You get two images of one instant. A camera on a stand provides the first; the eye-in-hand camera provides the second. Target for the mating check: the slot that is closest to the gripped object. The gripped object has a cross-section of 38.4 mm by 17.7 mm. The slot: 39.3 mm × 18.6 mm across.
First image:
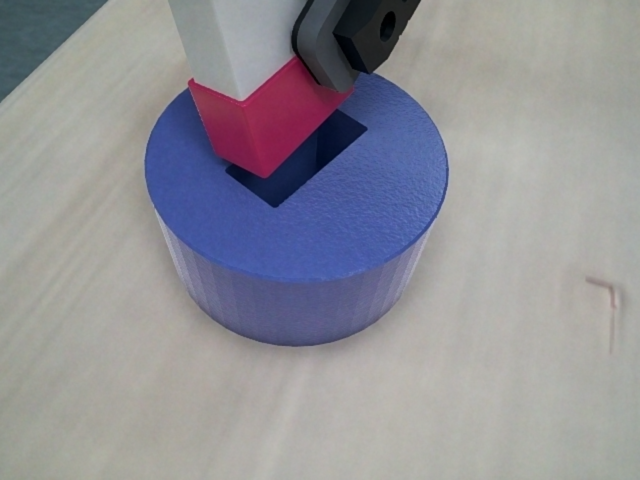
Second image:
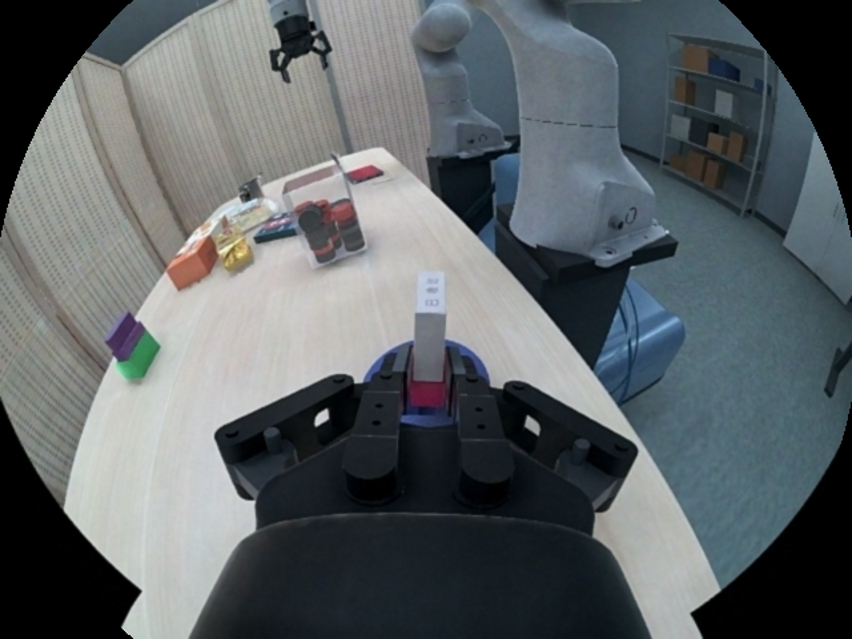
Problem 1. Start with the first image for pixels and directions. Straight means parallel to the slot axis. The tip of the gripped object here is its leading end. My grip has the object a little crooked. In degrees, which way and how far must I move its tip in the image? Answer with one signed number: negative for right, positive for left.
10.2°
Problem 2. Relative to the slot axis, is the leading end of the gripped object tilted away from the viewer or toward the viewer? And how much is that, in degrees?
3.2 degrees toward
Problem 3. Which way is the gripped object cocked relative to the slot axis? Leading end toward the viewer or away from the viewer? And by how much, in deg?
3.2 degrees toward
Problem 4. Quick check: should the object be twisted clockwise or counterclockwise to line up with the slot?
clockwise
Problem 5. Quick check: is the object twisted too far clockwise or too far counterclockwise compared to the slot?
counterclockwise
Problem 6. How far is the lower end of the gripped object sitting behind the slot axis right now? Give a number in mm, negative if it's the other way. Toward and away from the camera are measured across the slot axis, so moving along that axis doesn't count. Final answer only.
3
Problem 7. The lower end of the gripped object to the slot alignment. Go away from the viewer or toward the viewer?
toward
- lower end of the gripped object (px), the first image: [287, 121]
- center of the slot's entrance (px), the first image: [299, 148]
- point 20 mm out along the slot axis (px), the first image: [301, 90]
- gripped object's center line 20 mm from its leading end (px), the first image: [271, 54]
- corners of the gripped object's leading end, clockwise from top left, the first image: [214, 154], [304, 72], [355, 90], [265, 180]
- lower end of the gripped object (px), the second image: [427, 379]
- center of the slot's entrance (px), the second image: [422, 387]
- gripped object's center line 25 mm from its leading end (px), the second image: [429, 351]
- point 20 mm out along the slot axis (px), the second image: [417, 368]
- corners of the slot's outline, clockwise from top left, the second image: [412, 362], [439, 361], [435, 415], [404, 414]
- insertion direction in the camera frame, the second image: [0.16, 0.71, 0.69]
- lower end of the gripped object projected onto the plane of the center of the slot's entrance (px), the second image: [429, 386]
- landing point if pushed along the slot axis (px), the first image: [287, 141]
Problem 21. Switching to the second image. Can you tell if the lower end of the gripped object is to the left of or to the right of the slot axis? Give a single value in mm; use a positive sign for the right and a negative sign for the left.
4
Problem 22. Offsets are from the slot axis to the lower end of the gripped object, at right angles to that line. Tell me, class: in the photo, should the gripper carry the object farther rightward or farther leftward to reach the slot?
It should carry it farther leftward.
